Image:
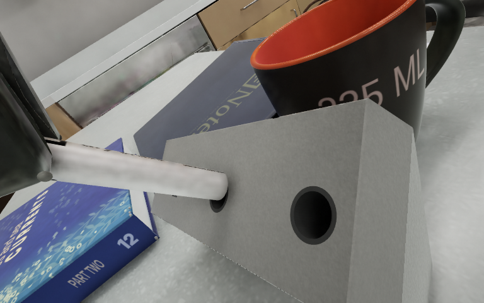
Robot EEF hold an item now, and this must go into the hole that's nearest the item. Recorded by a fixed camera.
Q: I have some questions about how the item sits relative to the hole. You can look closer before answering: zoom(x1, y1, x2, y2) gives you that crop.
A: zoom(120, 100, 290, 270)
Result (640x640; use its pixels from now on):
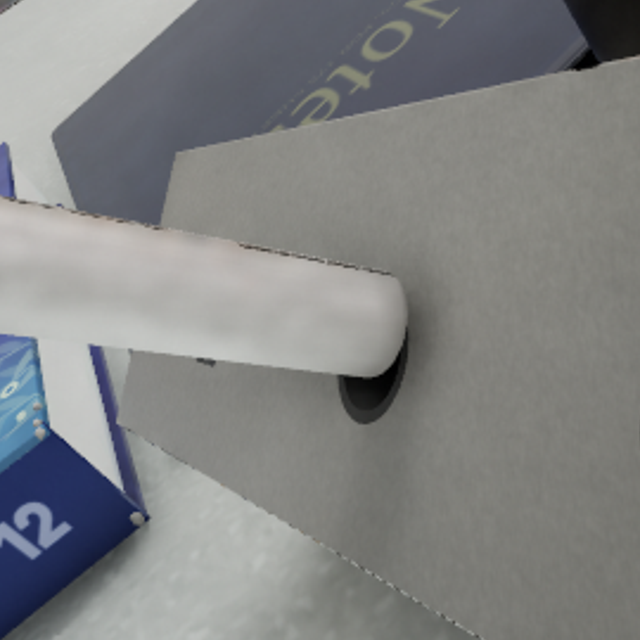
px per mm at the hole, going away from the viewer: 5.1
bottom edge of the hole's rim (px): [361, 410]
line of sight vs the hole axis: 59°
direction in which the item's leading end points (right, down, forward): [0.80, 0.21, 0.56]
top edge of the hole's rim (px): [380, 301]
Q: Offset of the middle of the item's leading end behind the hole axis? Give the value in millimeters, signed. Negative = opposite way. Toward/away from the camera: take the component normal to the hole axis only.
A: -4.4
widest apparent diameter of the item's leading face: 108 px
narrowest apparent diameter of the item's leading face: 55 px
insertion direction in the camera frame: [0.80, 0.23, 0.55]
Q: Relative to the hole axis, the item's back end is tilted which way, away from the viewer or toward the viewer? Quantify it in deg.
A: 0°
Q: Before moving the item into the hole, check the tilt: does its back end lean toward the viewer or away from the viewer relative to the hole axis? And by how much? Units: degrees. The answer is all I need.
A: 0°
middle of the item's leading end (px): [382, 324]
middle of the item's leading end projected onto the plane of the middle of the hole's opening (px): [399, 327]
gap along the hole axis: 2.0 mm
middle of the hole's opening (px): [371, 355]
